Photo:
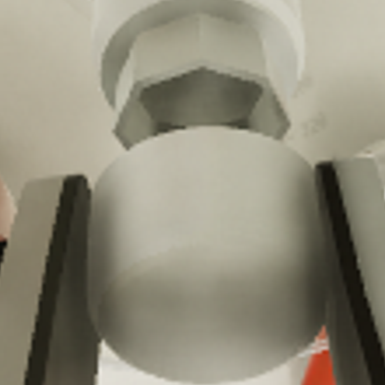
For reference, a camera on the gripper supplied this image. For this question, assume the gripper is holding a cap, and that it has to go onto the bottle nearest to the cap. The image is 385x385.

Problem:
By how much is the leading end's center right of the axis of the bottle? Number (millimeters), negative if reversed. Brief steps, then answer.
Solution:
Leading end at (208, 219), bottle at (202, 128)
Gap along the axis ≈ 14.2 mm
Pushed straight on, it lands at (204, 143)
Its miss has a component of 0.9 px right
Scale that way ≈ 6.68 px/mm
Offset = 0.9 / 6.68 = 0.1 mm
Answer: 0.1
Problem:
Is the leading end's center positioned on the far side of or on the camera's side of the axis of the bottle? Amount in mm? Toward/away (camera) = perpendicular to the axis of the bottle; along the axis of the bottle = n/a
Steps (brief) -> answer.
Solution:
Leading end at (208, 219), bottle at (202, 128)
Gap along the axis ≈ 14.2 mm
Pushed straight on, it lands at (204, 143)
Its miss has a component of 14.5 px away from the camera
Scale that way ≈ 4.76 px/mm
Offset = 14.5 / 4.76 = 3.0 mm
Answer: Far side, 3.0 mm
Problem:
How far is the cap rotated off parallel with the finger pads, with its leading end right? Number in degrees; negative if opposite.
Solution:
0
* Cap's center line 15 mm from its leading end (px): (212, 319)
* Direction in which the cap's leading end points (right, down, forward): [-0.04, -0.54, 0.84]
